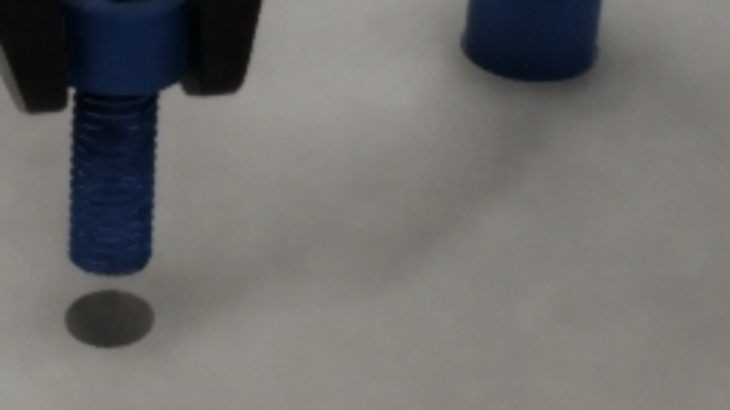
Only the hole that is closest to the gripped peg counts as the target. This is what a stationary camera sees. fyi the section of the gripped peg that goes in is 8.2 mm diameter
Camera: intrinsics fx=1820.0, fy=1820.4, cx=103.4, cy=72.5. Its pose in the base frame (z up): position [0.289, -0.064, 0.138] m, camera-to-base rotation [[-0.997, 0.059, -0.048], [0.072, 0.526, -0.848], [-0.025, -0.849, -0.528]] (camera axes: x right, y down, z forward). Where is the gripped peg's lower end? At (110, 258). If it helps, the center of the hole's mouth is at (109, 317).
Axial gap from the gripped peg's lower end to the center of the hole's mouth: 9.0 mm
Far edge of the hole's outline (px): (108, 289)
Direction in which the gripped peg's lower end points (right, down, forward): [-0.03, 0.90, 0.43]

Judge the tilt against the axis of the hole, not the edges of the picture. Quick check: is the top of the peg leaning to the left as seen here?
No.

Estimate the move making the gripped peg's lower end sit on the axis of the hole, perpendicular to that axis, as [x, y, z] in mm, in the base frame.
[0.1, -1.8, 0.0]
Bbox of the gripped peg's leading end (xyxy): [68, 236, 151, 280]

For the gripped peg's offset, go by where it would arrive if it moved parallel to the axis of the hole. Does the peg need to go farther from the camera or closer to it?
Farther from the camera, by 1.8 mm.

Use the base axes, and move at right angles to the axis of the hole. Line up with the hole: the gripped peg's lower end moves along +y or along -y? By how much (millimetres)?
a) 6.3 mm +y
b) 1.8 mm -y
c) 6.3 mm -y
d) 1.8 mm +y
b

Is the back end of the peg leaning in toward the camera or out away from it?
away

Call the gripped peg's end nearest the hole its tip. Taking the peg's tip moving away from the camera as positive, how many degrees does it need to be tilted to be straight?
6°
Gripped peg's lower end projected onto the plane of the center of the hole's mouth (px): (112, 329)

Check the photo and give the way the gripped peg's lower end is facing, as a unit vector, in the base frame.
[0.06, 0.11, -0.99]
